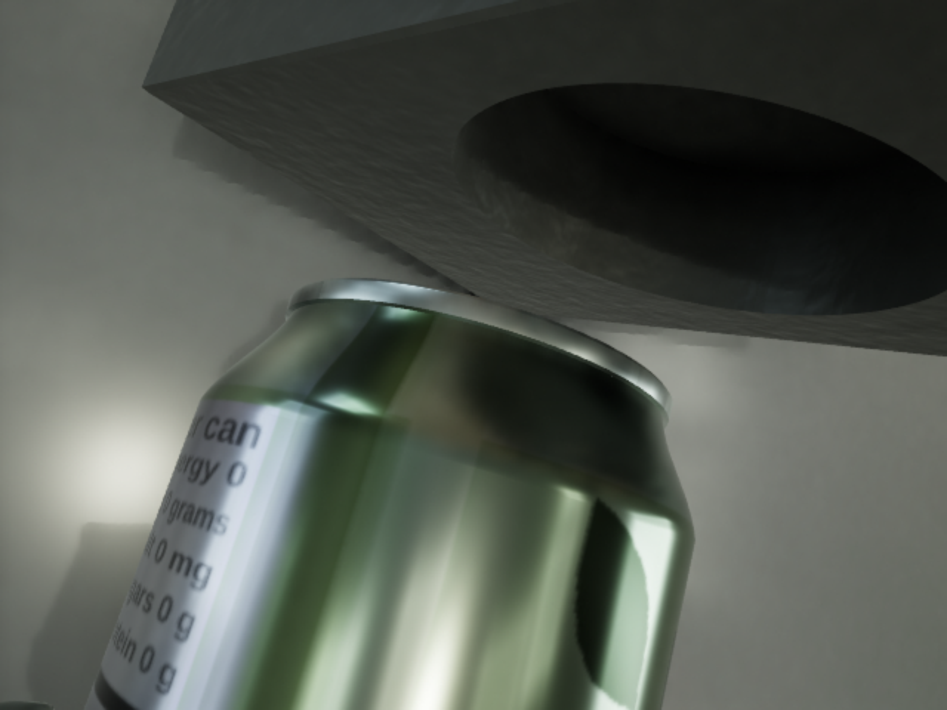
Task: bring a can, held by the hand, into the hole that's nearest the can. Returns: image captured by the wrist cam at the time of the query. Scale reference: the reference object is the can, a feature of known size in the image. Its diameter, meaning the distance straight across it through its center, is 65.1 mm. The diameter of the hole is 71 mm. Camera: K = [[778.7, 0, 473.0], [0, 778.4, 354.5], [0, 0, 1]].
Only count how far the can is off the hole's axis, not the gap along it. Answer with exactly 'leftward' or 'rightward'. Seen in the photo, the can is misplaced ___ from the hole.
leftward
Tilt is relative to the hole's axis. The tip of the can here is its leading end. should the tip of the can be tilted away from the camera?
no
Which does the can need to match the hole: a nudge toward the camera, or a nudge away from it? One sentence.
It needs a nudge away from the camera.
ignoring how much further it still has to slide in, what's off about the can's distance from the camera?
it's too close
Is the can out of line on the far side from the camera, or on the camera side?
On the camera side, 2.0 mm.
